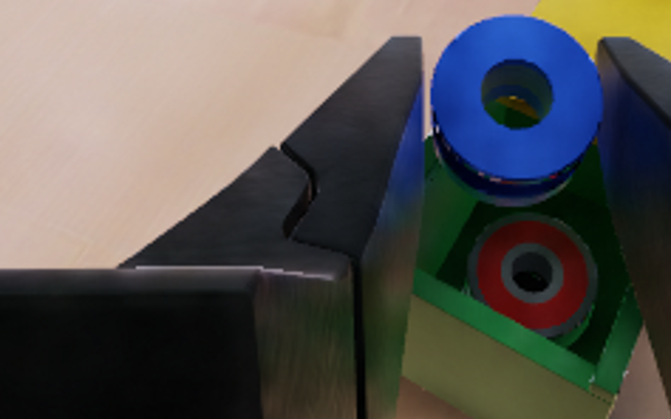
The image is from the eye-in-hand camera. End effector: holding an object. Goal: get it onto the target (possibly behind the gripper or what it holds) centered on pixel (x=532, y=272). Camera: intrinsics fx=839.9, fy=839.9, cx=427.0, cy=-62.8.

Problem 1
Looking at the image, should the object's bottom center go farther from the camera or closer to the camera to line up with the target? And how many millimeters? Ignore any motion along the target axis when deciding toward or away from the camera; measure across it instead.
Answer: 7 mm closer
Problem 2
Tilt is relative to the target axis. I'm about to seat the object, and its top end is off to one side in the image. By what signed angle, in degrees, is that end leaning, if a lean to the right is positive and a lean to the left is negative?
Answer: 3°
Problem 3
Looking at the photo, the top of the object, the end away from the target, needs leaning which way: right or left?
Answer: left
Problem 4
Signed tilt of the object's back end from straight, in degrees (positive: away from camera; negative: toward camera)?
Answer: -17°
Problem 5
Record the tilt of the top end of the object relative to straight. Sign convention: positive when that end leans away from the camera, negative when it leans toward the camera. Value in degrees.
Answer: -17°
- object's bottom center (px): (508, 128)
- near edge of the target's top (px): (525, 339)
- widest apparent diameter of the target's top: 137 px
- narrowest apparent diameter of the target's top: 123 px
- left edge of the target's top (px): (466, 260)
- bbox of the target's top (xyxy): [466, 211, 598, 340]
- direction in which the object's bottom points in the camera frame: [0.02, 0.49, 0.87]
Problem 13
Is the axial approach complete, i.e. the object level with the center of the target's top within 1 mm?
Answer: no
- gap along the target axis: 26 mm
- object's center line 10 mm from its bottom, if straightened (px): (512, 81)
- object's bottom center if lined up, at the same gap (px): (546, 179)
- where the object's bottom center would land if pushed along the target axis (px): (500, 223)
